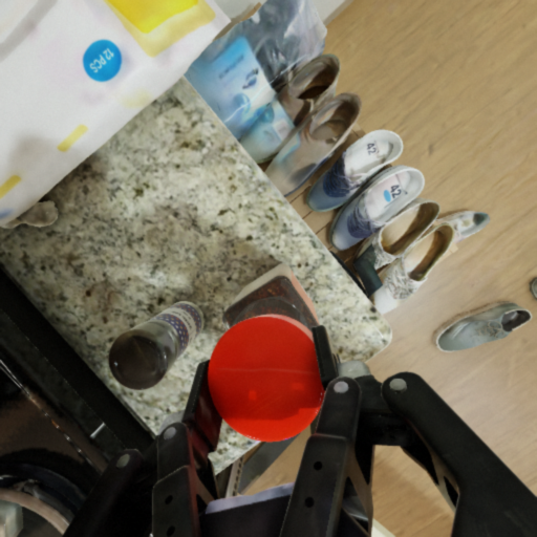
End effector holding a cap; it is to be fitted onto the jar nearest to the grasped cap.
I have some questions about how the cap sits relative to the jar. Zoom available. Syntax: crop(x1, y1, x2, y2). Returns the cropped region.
crop(140, 240, 350, 450)
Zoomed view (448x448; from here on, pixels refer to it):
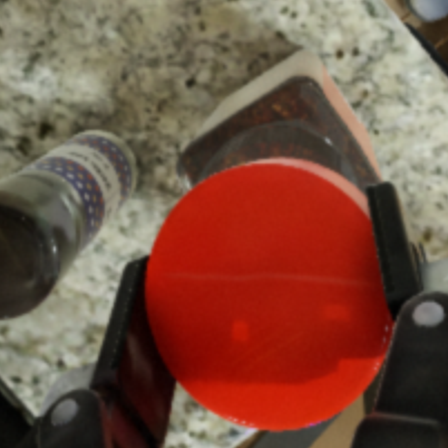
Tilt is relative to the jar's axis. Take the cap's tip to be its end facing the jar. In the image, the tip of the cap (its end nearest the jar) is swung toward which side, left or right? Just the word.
right
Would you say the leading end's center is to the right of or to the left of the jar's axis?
Right
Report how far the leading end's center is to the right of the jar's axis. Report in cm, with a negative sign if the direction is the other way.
0.37
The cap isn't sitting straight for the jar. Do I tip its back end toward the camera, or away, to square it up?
Away
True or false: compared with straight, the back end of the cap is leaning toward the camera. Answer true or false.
true
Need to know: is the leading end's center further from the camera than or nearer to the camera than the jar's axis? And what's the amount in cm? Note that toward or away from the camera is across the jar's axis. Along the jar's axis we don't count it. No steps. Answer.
Further, 0.06 cm
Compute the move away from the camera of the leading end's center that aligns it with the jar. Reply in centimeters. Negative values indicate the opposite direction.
-0.06
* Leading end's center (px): [283, 273]
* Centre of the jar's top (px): [275, 229]
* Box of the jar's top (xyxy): [187, 142, 364, 314]
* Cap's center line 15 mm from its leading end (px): [269, 287]
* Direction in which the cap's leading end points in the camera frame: [0.21, 0.11, 0.97]
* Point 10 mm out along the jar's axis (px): [272, 242]
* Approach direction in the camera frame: [0.06, -0.12, 0.99]
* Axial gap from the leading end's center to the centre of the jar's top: 2.67 cm
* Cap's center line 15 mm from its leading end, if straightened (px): [279, 303]
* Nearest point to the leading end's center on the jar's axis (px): [268, 269]
